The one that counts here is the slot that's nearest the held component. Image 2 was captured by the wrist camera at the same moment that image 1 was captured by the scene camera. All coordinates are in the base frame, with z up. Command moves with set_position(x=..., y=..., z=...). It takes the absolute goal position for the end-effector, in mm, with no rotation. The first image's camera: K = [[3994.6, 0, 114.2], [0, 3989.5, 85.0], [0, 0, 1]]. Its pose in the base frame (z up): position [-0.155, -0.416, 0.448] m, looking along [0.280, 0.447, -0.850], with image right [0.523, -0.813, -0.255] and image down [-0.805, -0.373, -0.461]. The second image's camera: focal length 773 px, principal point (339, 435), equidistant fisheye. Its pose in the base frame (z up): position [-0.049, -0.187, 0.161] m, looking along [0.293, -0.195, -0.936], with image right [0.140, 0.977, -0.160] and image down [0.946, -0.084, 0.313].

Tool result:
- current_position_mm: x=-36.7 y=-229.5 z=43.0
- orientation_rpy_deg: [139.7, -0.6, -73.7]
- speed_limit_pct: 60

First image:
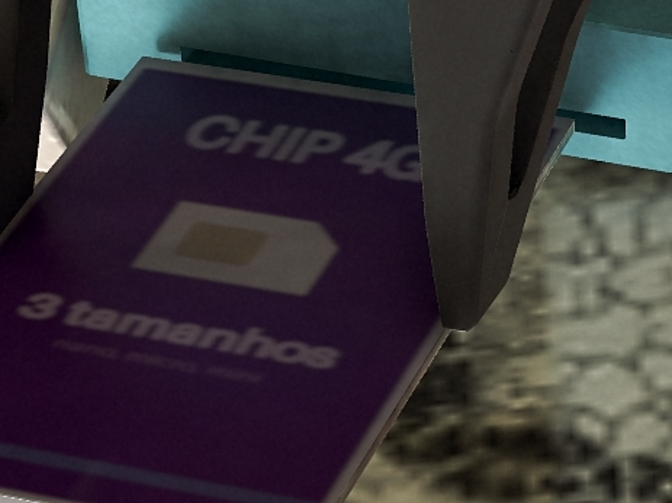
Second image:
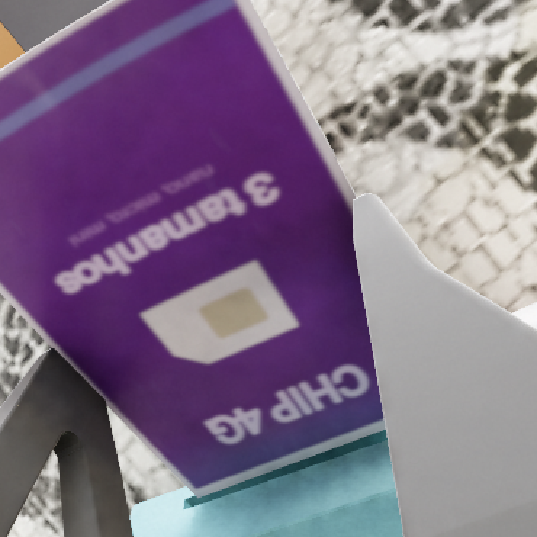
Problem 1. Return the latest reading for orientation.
[139.7, -0.6, -73.7]
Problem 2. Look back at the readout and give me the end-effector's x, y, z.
x=-36.7 y=-229.5 z=43.0
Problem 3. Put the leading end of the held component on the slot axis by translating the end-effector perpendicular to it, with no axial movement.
set_position(x=-35.8, y=-234.2, z=42.3)
